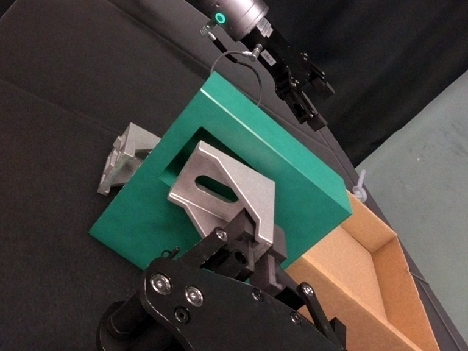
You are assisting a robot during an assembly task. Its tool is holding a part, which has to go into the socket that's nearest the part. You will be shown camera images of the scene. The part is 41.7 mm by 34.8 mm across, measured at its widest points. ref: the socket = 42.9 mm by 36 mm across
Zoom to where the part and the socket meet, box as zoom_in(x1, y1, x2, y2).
zoom_in(110, 90, 330, 310)
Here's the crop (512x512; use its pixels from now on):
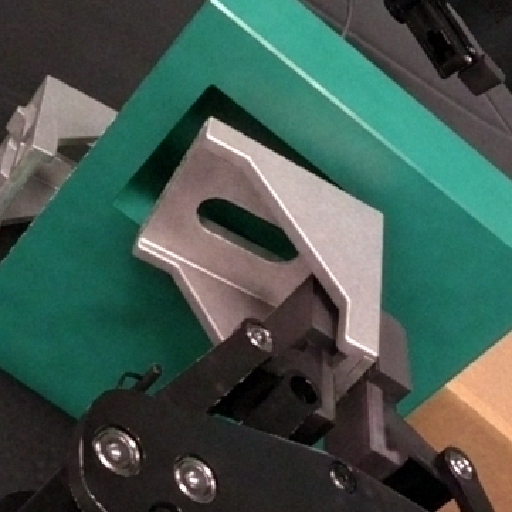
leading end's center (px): (261, 218)
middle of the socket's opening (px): (240, 208)
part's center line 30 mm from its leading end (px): (237, 320)
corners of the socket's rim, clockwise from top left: (210, 81), (376, 213), (267, 319), (110, 203)
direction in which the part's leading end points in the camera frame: [0.12, -0.59, 0.80]
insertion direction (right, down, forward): [0.11, -0.45, 0.88]
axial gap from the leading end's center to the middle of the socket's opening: 3.2 mm
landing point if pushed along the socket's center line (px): (264, 210)
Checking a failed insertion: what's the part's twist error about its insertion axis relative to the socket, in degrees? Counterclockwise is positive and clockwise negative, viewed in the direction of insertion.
8.5°
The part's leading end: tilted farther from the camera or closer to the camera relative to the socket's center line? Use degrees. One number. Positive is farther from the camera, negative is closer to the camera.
-8.8
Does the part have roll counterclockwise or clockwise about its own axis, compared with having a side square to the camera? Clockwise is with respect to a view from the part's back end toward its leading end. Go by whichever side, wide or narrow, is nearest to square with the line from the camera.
clockwise
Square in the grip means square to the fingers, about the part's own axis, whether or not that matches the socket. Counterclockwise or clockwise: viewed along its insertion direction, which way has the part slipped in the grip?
It has slipped counterclockwise in the grip.
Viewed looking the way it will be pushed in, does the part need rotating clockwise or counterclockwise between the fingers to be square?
clockwise
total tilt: 9.1°
